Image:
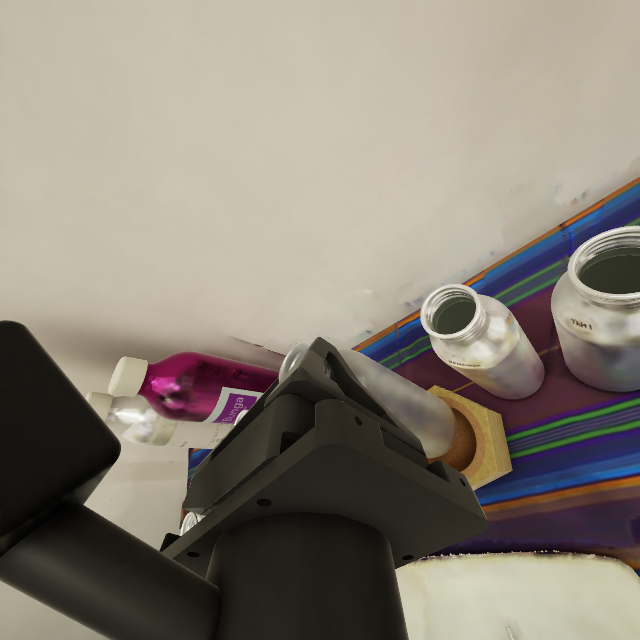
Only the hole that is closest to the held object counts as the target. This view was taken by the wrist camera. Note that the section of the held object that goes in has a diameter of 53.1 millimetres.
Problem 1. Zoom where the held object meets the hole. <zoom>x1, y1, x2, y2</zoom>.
<zoom>340, 340, 520, 520</zoom>
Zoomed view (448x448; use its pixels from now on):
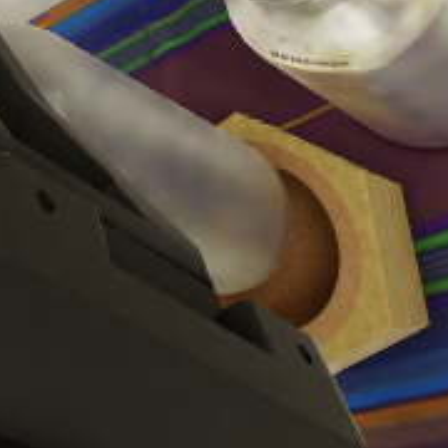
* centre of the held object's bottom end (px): (218, 213)
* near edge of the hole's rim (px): (340, 256)
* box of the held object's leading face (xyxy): [154, 140, 292, 294]
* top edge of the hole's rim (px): (249, 158)
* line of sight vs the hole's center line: 22.1°
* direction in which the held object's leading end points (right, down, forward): [0.74, 0.43, 0.52]
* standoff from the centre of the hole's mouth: 9 mm
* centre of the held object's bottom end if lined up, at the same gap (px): (239, 240)
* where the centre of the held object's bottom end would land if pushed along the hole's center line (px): (229, 215)
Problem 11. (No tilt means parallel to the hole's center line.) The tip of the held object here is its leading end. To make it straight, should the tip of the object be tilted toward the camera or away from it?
The tip should be tilted 5.2° away from the camera.
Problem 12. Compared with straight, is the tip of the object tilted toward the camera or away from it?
The tip is tilted 5.2° toward the camera.
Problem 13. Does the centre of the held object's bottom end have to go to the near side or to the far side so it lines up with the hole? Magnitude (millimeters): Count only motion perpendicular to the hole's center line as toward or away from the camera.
8 mm to the near side
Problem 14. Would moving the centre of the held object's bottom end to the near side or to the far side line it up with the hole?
near side
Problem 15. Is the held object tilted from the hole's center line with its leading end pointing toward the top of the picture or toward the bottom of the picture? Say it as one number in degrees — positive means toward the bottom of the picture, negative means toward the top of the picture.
7.5
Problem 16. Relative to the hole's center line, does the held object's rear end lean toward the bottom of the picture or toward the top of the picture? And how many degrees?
7.5° up
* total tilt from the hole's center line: 9.1°
